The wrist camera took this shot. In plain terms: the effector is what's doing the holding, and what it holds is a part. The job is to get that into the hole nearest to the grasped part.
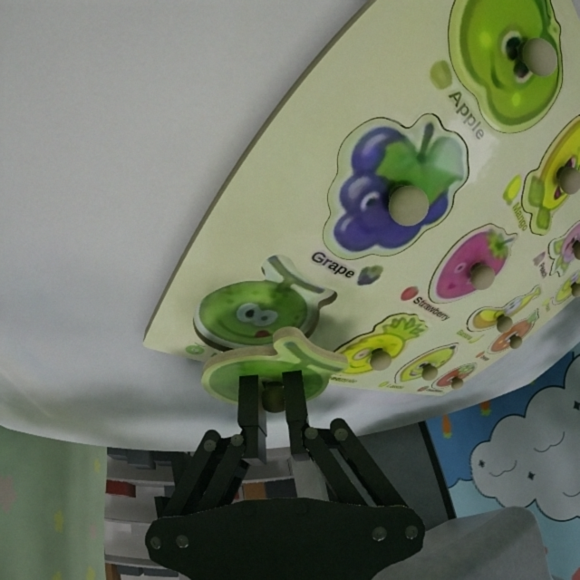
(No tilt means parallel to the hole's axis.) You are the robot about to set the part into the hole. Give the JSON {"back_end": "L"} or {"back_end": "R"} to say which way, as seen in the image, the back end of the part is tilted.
{"back_end": "L"}

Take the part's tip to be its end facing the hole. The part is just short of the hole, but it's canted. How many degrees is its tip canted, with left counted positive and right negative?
-5°

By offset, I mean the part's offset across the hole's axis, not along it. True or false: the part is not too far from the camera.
False
